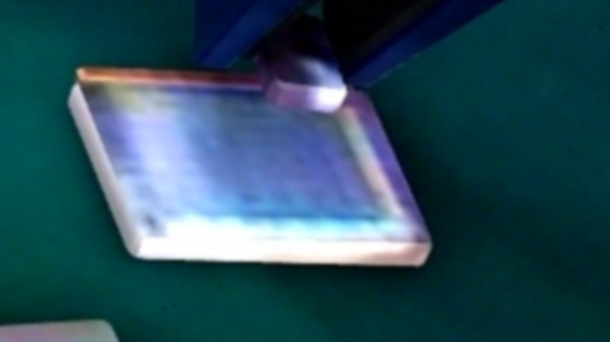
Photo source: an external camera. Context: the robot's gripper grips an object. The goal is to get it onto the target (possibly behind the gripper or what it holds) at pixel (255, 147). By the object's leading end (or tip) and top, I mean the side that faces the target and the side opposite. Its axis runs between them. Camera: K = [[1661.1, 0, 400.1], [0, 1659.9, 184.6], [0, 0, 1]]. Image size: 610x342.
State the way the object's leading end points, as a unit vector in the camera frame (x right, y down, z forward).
[-0.36, 0.72, 0.59]
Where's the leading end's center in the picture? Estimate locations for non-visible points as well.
[291, 68]
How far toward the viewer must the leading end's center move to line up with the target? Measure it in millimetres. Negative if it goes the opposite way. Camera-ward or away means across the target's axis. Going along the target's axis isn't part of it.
-4.8
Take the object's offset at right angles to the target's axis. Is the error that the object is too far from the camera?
No
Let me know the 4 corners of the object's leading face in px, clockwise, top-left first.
[243, 23], [315, 34], [342, 114], [266, 104]
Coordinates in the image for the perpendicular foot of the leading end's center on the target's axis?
[297, 44]
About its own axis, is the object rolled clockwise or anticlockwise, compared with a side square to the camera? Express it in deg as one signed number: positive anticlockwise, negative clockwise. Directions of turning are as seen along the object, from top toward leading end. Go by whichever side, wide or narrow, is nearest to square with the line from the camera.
25.2
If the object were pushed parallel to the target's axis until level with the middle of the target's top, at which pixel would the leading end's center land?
[249, 171]
